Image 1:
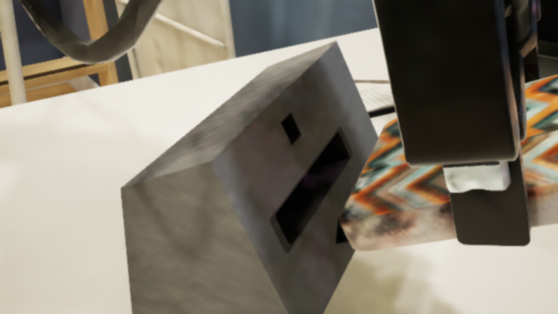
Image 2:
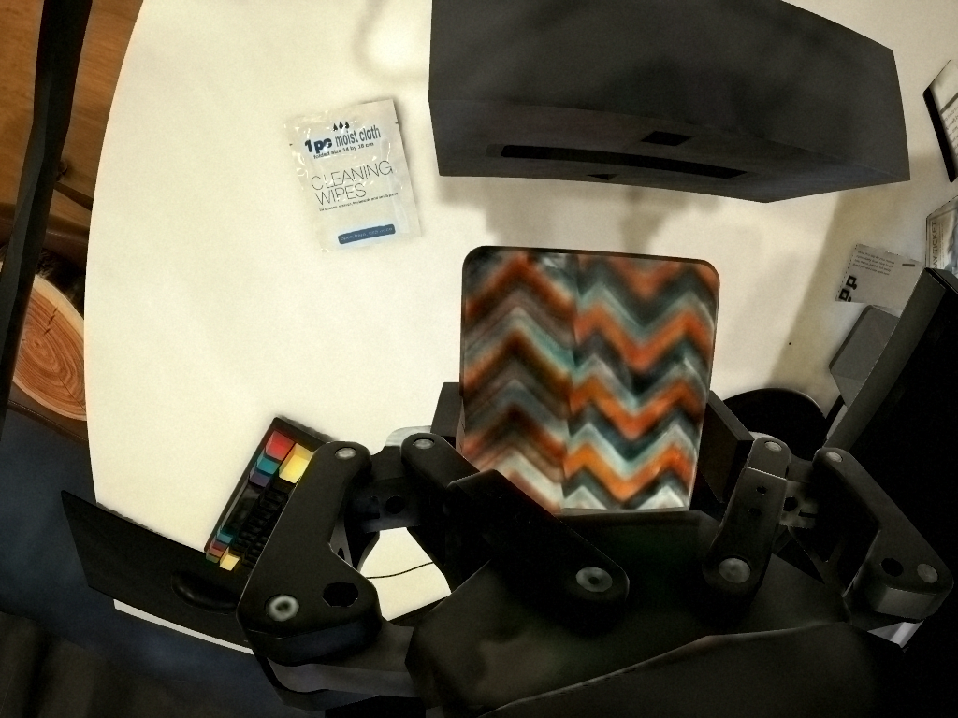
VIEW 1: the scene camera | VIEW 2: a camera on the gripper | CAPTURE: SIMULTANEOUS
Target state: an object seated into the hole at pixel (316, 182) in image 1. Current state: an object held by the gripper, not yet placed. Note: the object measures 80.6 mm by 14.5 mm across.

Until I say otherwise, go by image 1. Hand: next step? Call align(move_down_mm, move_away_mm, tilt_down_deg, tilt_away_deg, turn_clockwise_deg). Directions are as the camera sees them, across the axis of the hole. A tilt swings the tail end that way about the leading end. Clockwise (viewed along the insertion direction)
align(-4.4, 10.7, -1, 1, 5)
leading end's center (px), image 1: (369, 180)
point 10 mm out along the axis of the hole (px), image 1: (336, 178)
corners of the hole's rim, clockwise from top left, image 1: (338, 130), (350, 157), (290, 247), (274, 215)
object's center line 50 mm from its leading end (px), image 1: (490, 154)
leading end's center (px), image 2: (595, 251)
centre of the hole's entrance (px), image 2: (630, 160)
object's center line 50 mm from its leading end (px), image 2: (585, 408)
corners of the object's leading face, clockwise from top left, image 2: (471, 244), (715, 260), (697, 260), (474, 246)
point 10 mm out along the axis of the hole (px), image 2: (630, 190)
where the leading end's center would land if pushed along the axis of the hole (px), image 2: (595, 156)
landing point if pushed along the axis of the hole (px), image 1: (307, 195)
